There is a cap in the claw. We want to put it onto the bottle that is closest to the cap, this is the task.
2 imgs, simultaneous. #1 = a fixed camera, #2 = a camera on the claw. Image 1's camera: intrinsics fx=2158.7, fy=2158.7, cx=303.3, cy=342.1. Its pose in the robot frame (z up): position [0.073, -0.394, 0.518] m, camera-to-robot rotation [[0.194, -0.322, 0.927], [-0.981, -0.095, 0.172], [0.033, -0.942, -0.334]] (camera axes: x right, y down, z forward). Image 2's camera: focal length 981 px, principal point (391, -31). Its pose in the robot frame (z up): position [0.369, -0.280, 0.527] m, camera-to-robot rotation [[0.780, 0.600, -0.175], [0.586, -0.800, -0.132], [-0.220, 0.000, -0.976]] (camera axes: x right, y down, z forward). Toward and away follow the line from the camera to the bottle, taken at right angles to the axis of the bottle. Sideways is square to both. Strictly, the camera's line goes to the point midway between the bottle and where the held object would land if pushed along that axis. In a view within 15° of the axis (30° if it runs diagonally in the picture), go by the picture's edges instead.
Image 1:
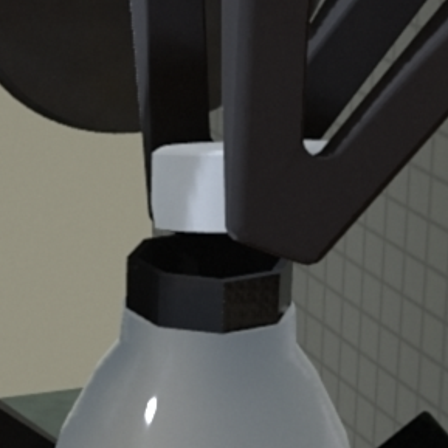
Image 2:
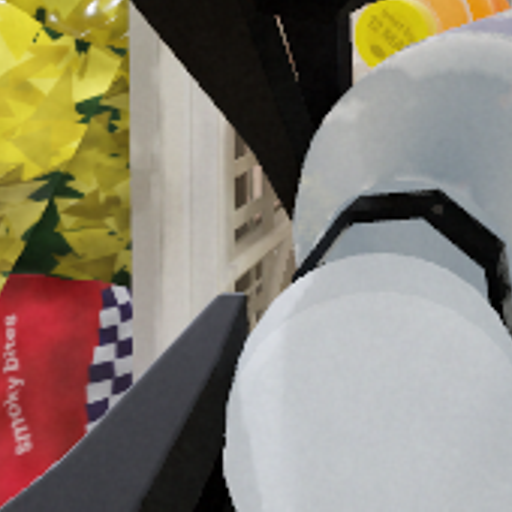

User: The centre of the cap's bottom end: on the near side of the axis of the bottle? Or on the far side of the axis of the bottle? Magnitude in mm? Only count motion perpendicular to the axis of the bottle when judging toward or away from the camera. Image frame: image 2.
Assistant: 6.2 mm to the far side
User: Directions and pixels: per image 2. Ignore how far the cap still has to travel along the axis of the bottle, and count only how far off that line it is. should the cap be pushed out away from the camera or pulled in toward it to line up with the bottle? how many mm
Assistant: pulled in toward the camera, 6.2 mm
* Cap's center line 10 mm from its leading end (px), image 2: (379, 441)
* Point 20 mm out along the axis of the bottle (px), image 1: (212, 123)
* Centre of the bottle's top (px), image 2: (397, 314)
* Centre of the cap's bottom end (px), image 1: (253, 223)
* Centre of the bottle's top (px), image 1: (209, 254)
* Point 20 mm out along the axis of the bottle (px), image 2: (350, 391)
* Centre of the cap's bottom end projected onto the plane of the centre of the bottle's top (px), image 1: (252, 251)
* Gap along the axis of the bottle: 4.4 mm
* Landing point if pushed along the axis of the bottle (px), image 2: (390, 375)
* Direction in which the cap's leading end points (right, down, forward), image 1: [0.03, 0.99, 0.13]
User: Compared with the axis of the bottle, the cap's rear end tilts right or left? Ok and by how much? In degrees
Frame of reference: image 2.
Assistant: 12° right
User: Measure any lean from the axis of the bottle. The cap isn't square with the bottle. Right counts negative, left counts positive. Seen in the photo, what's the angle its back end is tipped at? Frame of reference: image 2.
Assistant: -12°
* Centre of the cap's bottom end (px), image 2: (381, 392)
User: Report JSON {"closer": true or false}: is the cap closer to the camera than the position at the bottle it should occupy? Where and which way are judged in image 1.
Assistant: {"closer": false}
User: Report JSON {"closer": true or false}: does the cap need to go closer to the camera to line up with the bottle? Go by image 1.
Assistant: {"closer": true}
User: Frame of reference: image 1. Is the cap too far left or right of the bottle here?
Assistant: right
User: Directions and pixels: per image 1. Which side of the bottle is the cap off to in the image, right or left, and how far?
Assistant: Right, 6.4 mm
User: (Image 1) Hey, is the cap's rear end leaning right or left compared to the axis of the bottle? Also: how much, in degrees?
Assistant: 3° left
